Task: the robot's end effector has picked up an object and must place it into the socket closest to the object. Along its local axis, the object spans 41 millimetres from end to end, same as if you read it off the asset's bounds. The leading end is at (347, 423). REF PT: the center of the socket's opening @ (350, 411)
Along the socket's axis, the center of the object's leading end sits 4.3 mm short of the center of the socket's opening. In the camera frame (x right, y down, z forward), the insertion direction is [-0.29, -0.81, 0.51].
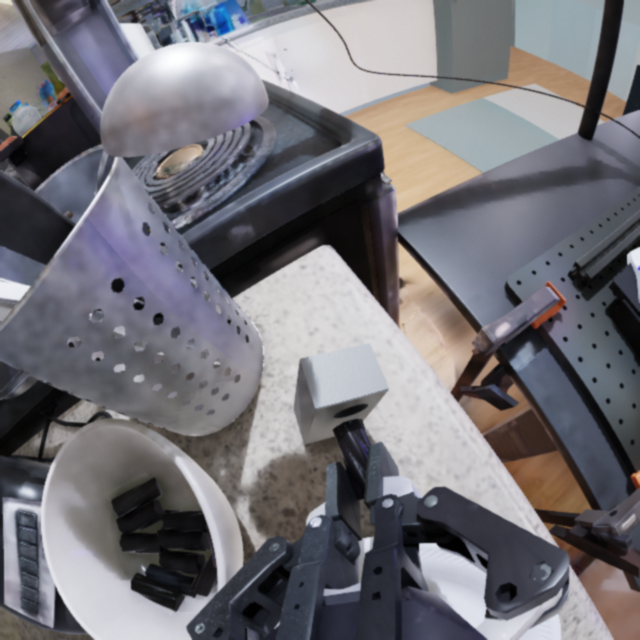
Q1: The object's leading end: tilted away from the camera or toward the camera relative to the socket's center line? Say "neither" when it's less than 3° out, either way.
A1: neither

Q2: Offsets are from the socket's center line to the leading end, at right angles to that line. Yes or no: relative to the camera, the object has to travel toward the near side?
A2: Yes

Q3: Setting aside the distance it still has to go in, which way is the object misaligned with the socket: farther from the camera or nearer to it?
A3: Farther

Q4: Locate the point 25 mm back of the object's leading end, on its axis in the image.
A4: (362, 468)

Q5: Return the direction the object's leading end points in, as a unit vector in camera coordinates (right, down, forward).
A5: [-0.29, -0.81, 0.51]

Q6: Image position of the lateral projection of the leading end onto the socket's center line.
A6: (353, 419)

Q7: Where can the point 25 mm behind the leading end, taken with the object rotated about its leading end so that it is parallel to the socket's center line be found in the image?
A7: (362, 468)

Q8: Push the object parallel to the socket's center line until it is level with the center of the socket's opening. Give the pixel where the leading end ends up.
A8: (344, 415)
